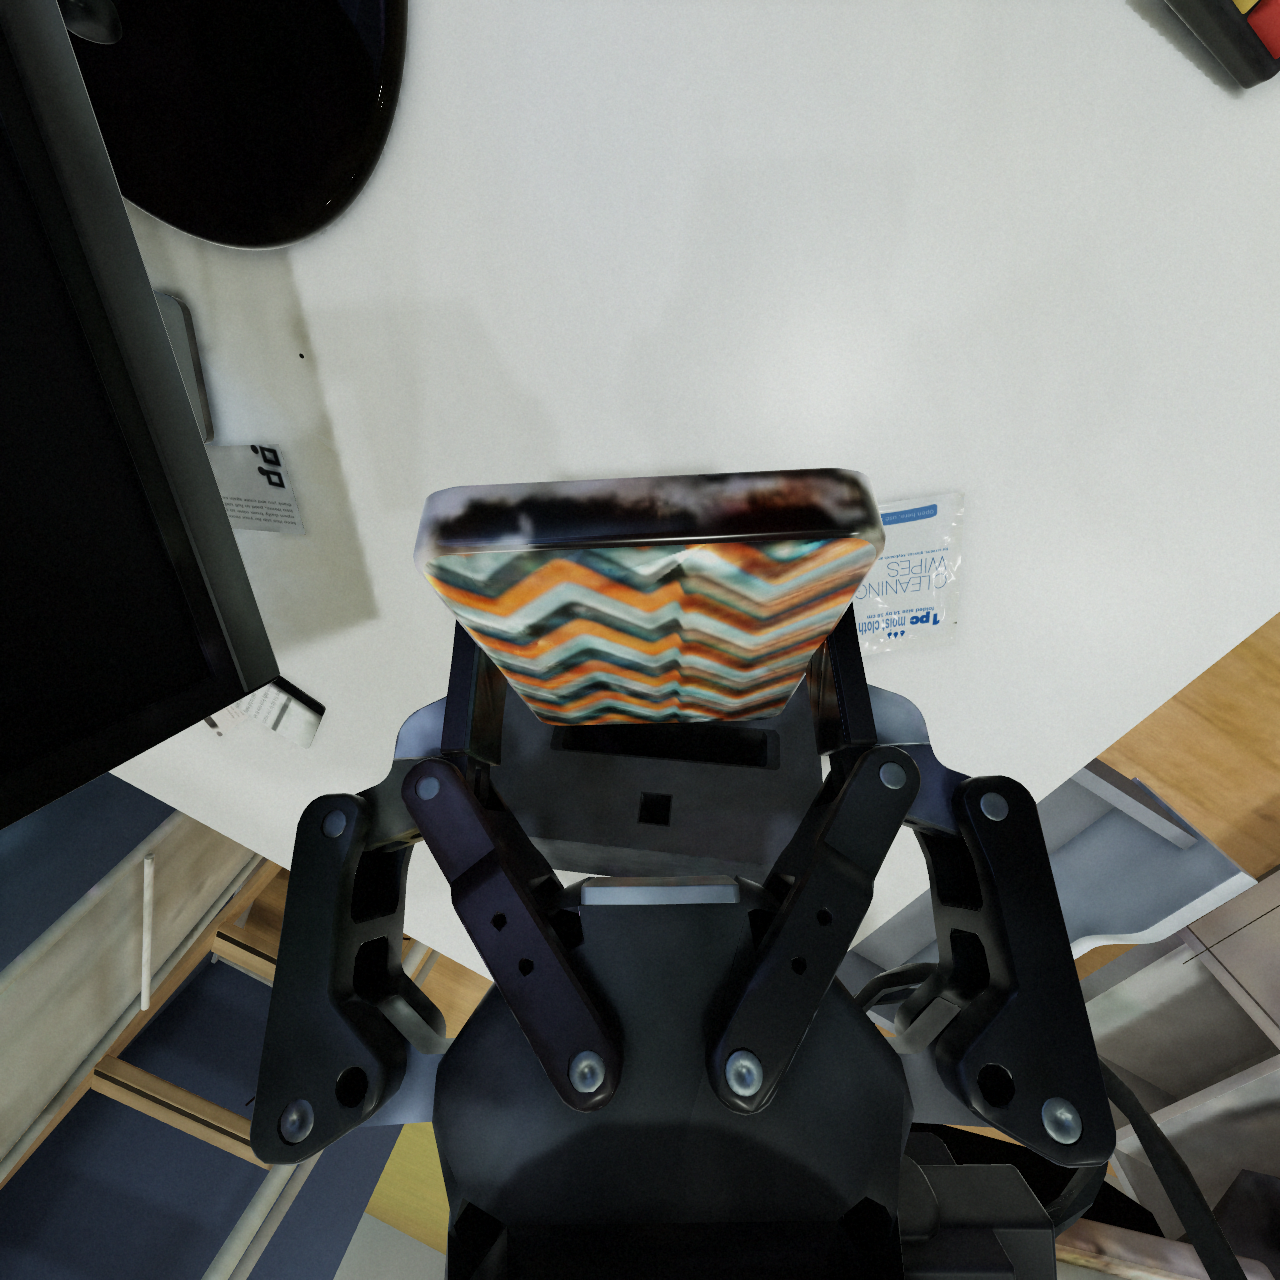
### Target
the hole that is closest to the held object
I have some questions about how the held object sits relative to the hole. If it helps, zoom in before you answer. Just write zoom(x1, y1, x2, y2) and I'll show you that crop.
zoom(390, 270, 950, 830)
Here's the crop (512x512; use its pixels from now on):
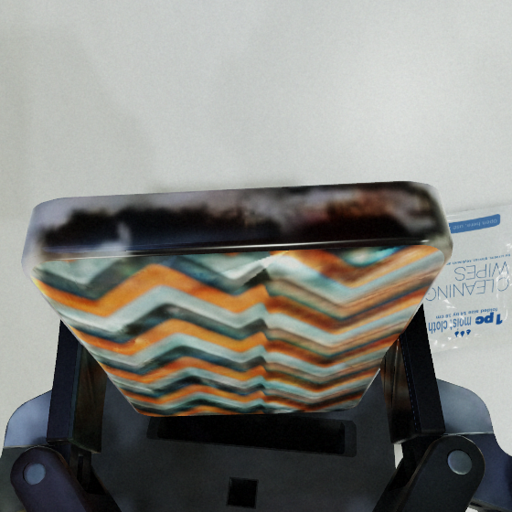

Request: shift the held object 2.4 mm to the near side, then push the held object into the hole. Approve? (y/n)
No. That move goes the wrong way. Tilt the held object's back end 12° to the far side, pivoting on its leading end. Twist it 7° clockwise, as seen from its back end. Move the held object 2.4 mm to the far side. Then push it straight in.

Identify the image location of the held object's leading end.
[245, 396]

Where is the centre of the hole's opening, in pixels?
[249, 429]

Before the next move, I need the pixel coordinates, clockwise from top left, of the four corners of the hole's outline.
[163, 407], [344, 421], [345, 454], [156, 437]

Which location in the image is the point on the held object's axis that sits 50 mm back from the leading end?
[241, 342]

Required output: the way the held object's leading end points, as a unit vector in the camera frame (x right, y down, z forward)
[0.06, 0.42, 0.90]

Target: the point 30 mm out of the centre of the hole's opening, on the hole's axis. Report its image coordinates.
[246, 394]

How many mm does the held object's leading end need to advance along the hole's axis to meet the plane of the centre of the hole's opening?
32.7 mm

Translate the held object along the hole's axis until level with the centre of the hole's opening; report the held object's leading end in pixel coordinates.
[249, 434]

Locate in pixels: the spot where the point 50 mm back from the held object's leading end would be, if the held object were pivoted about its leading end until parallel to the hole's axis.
[236, 311]

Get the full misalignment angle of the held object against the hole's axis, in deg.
12°
